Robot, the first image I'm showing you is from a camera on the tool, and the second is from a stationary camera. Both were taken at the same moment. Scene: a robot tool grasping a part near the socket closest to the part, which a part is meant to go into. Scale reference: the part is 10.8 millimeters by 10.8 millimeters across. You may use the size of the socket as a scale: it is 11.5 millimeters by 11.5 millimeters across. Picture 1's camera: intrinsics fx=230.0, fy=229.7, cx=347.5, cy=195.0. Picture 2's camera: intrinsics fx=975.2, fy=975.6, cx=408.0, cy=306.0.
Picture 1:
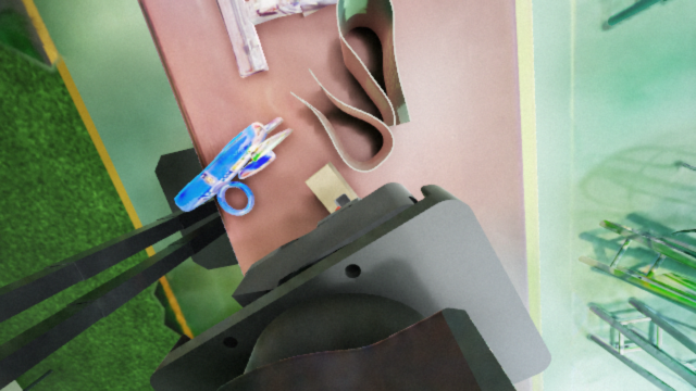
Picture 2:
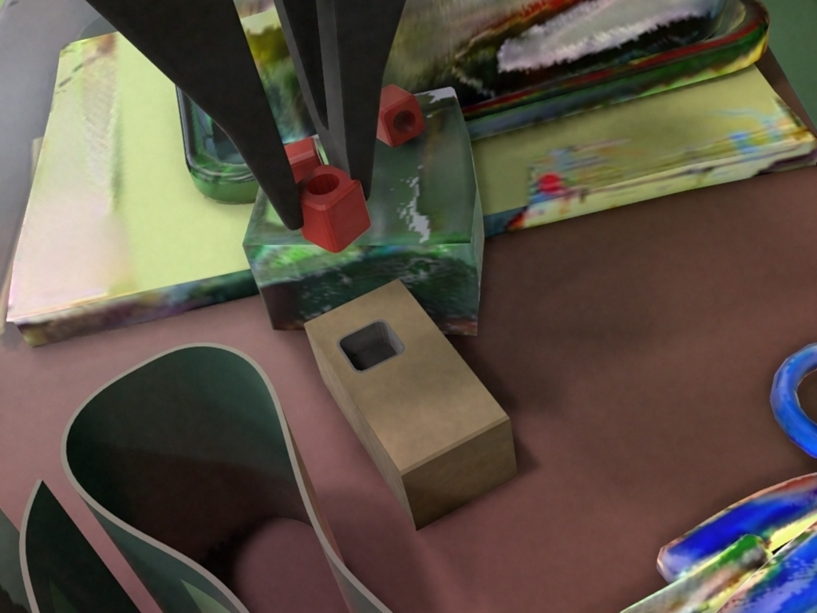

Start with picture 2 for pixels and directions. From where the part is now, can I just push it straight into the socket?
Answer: Not yet. Twist the part 21° clockwise, as seen from its tail end. Then slide it straight in.
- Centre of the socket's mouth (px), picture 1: (343, 202)
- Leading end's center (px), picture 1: (340, 215)
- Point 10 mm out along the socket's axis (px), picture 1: (342, 205)
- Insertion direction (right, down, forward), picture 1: [0.04, -0.25, 0.97]
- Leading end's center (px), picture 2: (337, 232)
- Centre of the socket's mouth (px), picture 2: (370, 345)
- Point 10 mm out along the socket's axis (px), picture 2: (361, 314)
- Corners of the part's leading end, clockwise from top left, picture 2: (299, 238), (337, 207), (375, 225), (337, 258)
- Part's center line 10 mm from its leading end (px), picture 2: (325, 192)
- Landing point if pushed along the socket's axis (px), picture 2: (369, 346)
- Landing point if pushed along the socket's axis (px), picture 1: (343, 202)
